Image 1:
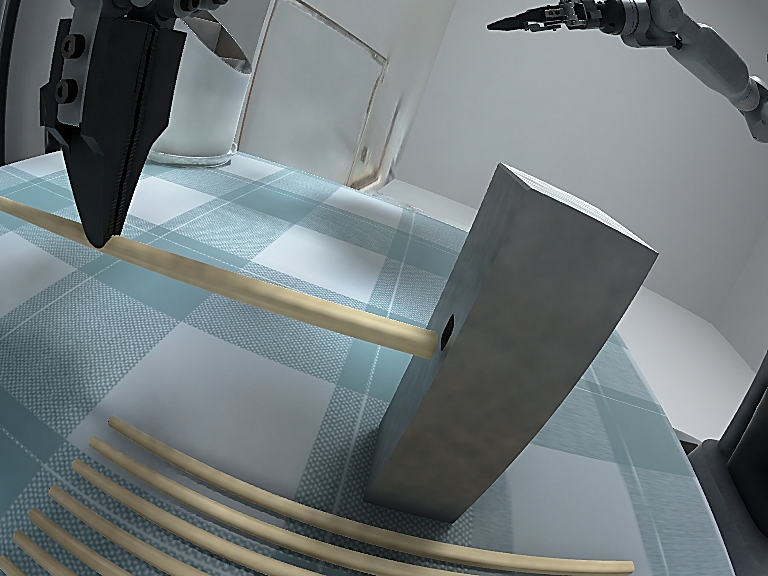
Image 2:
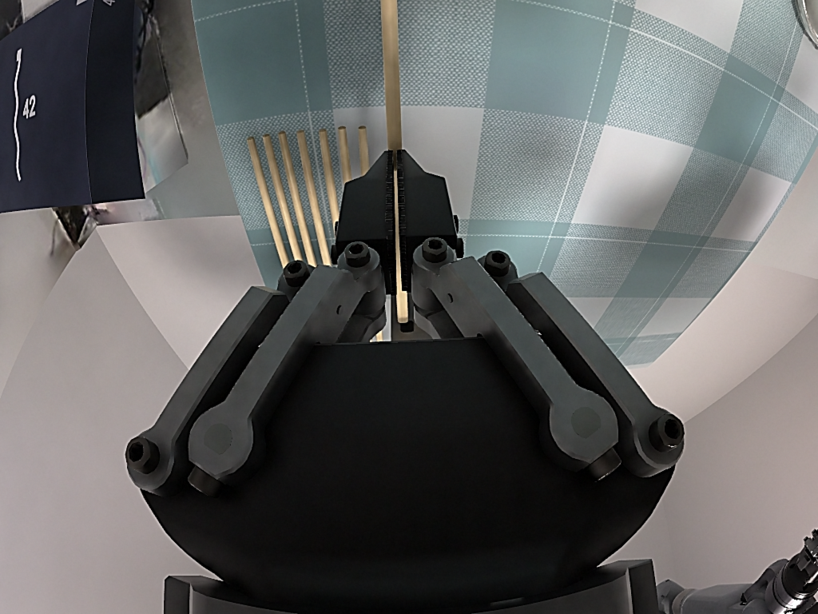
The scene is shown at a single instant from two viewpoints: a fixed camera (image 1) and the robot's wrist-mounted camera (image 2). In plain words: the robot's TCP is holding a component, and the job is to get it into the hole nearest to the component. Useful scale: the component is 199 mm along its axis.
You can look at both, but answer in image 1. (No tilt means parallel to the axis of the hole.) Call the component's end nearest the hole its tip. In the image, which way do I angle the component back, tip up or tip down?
Tip down
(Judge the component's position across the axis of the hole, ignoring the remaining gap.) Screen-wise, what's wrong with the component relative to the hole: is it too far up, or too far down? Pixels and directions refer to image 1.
It's too far down on the screen.
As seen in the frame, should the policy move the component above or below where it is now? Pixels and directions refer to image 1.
Above
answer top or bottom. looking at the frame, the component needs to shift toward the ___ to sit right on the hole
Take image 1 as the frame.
top
